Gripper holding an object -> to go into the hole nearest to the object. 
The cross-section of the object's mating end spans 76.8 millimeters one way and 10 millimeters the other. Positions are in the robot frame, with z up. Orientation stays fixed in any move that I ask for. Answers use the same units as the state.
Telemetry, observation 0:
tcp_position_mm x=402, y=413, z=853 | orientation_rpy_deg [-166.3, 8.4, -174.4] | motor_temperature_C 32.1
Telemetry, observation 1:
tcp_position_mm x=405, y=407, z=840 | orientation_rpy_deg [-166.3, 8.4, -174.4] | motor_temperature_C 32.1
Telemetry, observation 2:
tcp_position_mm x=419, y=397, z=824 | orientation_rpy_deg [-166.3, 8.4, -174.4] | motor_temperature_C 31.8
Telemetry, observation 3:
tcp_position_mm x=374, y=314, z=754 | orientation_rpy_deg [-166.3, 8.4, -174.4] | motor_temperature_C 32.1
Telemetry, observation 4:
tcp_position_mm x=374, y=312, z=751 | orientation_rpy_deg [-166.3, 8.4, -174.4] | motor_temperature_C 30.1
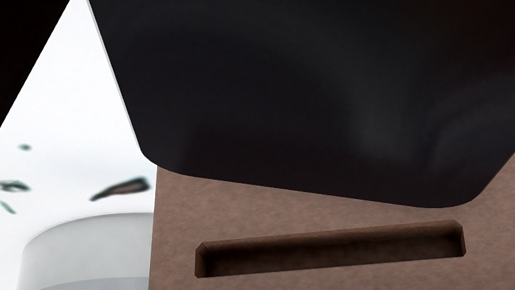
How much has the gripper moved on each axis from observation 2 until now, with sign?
x=-45, y=-85, z=-73
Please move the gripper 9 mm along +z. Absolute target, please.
x=374, y=312, z=760
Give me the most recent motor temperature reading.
30.1 C
